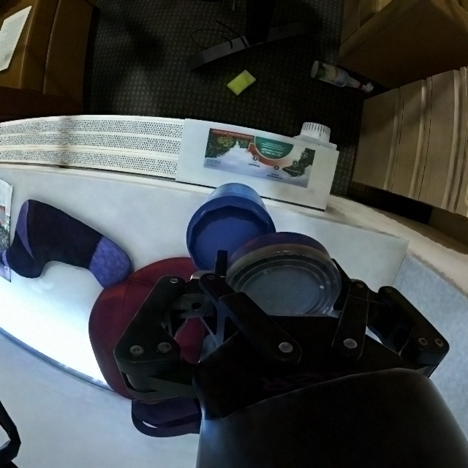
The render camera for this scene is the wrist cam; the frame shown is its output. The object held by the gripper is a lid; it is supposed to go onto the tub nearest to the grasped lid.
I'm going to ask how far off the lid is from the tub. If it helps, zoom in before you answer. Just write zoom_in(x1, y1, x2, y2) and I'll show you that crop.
zoom_in(100, 160, 390, 450)
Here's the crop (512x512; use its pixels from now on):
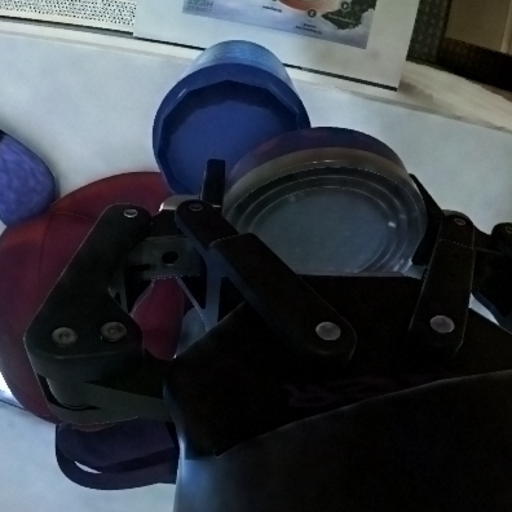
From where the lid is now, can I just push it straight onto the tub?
No. Tilt the lid's rear end 3° right and 13° closer to the camera, pivoting on its leading end. Move the lid 31.4 mm left and 15.9 mm closer to the camera. Then guide it straight on.
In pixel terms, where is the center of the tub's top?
(230, 153)
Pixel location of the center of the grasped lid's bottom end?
(316, 209)
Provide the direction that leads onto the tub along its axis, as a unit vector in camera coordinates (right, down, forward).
[0.02, -0.33, 0.94]
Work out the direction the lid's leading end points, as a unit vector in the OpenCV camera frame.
[0.05, -0.53, 0.85]
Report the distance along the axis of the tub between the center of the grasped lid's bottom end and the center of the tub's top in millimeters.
28.4 mm
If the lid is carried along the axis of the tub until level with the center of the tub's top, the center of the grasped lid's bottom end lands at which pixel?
(306, 177)
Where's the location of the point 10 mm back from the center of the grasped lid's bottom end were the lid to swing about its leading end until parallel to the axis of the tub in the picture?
(320, 223)
